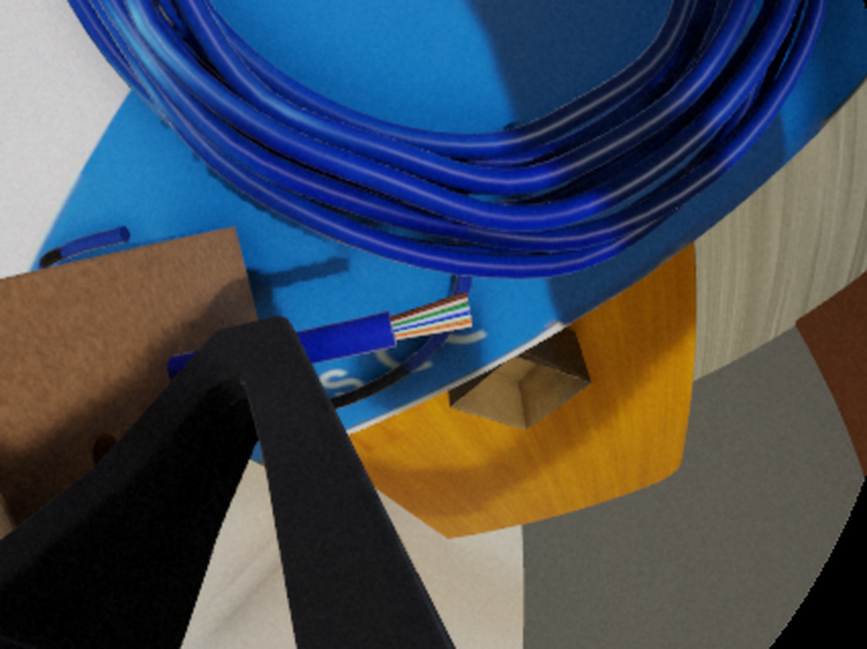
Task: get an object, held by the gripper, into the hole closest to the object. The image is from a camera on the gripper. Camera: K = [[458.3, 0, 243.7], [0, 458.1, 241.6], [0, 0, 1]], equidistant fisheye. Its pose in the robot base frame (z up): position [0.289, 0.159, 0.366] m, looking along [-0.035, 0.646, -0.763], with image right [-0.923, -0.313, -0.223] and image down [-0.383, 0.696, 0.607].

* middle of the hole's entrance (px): (106, 452)
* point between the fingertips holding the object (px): (261, 341)
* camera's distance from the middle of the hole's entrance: 9.6 cm
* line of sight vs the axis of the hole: 45 deg
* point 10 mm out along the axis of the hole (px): (144, 456)
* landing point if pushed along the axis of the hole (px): (122, 373)

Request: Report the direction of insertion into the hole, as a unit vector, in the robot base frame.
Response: [0.72, 0.69, 0.00]

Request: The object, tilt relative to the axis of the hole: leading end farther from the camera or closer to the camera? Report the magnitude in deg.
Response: 2 deg closer

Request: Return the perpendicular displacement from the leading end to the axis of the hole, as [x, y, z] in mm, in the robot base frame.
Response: [-3.5, 3.7, 16.9]

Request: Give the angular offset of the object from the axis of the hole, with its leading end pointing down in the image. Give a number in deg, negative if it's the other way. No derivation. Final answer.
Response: 4

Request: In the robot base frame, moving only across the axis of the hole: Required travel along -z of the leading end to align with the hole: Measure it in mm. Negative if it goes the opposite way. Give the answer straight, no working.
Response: -16.9

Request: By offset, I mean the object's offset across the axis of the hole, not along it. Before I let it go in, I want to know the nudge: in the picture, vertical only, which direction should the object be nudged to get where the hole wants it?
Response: Down

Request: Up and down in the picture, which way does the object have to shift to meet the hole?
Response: Down

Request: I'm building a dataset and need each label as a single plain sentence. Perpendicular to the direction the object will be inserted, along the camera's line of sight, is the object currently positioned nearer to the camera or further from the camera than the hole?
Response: It is positioned further from the camera.

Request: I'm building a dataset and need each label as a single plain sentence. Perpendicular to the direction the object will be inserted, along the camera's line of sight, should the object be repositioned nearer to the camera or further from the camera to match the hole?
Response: It should be repositioned nearer to the camera.

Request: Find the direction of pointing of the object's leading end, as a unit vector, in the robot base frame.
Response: [0.71, 0.70, 0.08]
